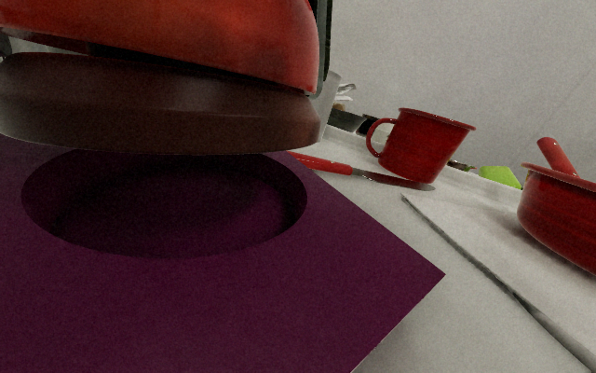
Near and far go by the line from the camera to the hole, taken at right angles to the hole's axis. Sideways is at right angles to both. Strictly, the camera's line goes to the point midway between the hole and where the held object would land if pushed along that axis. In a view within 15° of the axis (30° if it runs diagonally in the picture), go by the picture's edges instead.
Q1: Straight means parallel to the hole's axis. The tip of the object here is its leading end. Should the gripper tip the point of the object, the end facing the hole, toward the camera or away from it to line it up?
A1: Away from it

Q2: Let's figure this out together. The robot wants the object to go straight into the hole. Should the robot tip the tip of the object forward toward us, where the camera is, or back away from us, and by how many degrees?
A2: Back away from us, 7 degrees.

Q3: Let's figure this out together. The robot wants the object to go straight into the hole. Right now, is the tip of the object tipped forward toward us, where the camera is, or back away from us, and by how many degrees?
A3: Forward toward us, 7 degrees.

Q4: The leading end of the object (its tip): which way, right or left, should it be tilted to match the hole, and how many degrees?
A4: Left, 8°

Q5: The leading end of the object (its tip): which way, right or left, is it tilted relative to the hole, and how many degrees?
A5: Right, 8°

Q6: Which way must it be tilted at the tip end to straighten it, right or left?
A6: left

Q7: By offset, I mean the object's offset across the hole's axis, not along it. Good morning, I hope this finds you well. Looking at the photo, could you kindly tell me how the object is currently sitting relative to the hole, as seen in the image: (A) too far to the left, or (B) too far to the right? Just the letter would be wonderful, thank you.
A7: A

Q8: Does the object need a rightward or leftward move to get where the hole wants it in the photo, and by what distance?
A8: Rightward, 1.0 mm

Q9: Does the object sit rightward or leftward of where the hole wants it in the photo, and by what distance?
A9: Leftward, 1.0 mm
